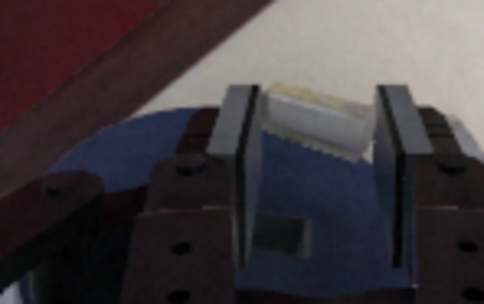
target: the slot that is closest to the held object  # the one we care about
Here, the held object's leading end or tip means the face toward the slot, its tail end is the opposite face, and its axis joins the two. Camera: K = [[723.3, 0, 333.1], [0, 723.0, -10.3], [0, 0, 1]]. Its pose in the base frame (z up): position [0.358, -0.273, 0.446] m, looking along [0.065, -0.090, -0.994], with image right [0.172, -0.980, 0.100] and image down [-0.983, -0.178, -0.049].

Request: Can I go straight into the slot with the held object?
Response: Not yet. Tilt the held object's tail end 10° right and 5° towards the camera, pivoting on its leading end. Roll it 26° counterclockwise, as seen from its tail end. Move the held object 13.0 mm left and 12.1 mm towards the camera. Then push it straight in.

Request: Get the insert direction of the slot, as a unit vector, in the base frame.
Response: [-0.87, 0.01, -0.49]

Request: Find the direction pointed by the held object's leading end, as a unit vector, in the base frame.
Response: [-0.90, -0.16, -0.40]

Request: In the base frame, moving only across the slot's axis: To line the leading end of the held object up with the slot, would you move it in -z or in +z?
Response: +z

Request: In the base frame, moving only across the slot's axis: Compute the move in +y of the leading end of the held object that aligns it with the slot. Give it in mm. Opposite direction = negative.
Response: 13.9

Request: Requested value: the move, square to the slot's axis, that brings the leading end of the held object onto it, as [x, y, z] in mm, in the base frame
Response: [-5.4, 13.9, 9.6]

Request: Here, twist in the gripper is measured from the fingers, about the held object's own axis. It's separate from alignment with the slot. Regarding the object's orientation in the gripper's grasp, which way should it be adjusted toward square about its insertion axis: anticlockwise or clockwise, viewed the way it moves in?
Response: Anticlockwise

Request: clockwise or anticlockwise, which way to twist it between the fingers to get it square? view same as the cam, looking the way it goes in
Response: anticlockwise

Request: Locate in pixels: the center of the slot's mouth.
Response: [234, 226]

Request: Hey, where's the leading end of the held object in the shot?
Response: [313, 142]

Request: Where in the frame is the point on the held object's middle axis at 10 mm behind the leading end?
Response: [314, 103]

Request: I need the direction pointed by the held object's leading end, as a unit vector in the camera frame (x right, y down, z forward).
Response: [-0.04, 0.93, 0.35]

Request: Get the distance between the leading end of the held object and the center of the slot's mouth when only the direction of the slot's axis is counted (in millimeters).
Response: 17.3 mm

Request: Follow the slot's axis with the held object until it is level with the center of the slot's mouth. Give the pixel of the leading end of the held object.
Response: [299, 201]
